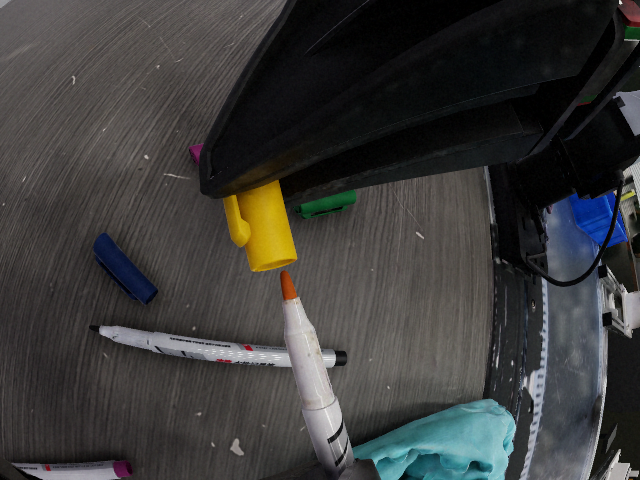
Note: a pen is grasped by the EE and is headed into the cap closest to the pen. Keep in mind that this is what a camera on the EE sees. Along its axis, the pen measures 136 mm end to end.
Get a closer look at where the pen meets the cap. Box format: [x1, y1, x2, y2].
[220, 210, 400, 390]
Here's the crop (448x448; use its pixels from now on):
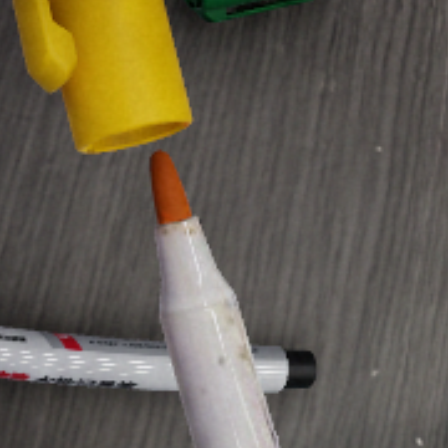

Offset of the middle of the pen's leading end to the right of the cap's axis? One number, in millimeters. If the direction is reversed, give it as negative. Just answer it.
1.8

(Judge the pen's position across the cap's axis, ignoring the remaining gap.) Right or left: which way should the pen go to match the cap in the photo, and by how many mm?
Left, 1.8 mm

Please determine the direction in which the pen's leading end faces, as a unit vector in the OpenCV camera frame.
[-0.24, -0.96, 0.12]

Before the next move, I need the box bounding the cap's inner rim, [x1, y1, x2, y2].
[85, 123, 184, 151]

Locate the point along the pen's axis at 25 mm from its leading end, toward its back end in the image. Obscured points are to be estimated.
[218, 383]

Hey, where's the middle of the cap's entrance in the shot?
[135, 137]

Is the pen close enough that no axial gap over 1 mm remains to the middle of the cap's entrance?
Yes

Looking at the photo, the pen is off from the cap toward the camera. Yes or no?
No

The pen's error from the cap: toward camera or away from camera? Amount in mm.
Away from camera, 8.4 mm.

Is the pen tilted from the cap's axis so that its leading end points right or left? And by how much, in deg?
Right, 1°

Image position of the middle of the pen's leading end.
[157, 150]

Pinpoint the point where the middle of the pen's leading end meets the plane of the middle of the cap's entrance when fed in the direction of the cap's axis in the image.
[156, 144]

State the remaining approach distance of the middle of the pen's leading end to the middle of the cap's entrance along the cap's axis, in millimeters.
0.6 mm
